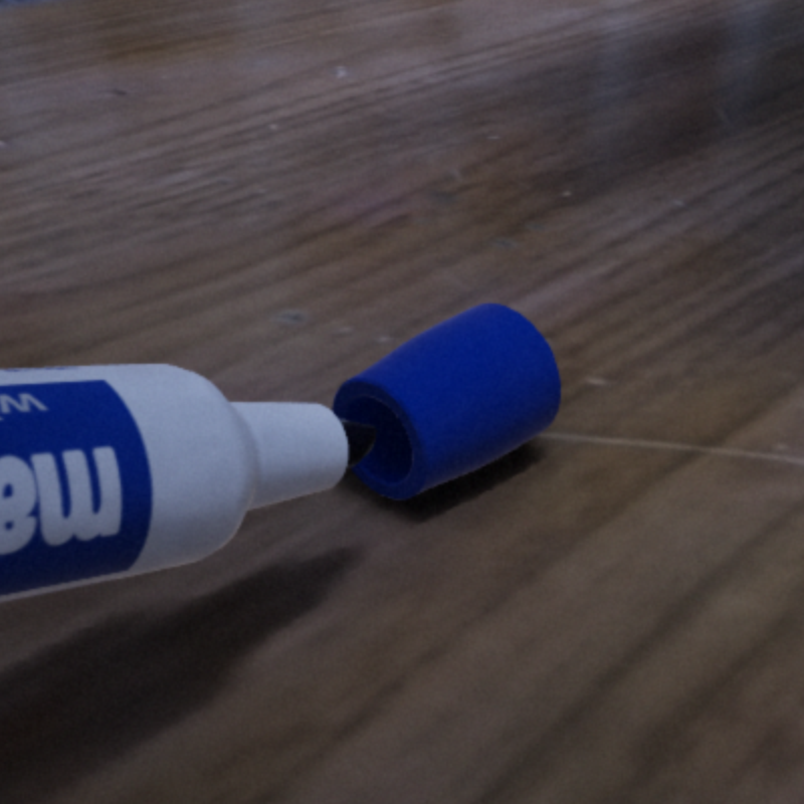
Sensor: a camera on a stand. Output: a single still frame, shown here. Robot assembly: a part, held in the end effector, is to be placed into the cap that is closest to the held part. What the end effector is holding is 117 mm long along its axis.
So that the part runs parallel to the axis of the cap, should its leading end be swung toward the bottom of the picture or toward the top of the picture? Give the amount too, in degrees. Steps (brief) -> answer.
Leading end at (373, 444)
30 mm back along its center line: (139, 473)
If it were straight, that would be at (143, 567)
The difference has a component of 83.5 px toward the top of the picture
At about 11.34 px/mm, that's 83.5 / 11.34 = 7.4 mm
Its tail end leans asin(7.4 / 30) = 14° that way, so its leading end points toward the bottom of the picture
Answer: Up, 14 degrees
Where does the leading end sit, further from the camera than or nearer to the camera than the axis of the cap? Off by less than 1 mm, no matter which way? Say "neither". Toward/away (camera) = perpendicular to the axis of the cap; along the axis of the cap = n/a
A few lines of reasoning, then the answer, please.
Leading end at (373, 444), cap at (376, 440)
Gap along the axis ≈ 7.0 mm
Pushed straight in, it lands at (417, 420)
Its miss has a component of 45.4 px nearer to the camera
Scale that way ≈ 5.45 px/mm
Offset = 45.4 / 5.45 = 8.3 mm
Answer: Nearer
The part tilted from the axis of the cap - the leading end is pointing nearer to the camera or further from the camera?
Further
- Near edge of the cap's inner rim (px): (402, 427)
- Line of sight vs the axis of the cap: 53 degrees
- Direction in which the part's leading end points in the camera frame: [0.55, -0.19, 0.81]
